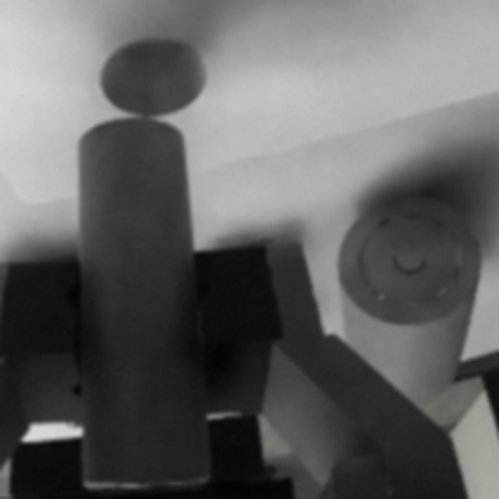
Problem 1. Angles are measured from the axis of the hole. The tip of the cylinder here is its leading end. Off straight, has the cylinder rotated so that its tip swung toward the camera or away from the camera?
Toward the camera
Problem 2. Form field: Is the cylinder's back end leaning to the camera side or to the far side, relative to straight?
The back end leans 14° to the far side.
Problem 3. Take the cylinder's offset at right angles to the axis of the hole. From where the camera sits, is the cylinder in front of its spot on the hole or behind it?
behind
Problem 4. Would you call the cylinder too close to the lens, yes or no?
No
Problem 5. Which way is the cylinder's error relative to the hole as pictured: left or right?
Left
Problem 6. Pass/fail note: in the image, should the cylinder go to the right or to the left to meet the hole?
To the right
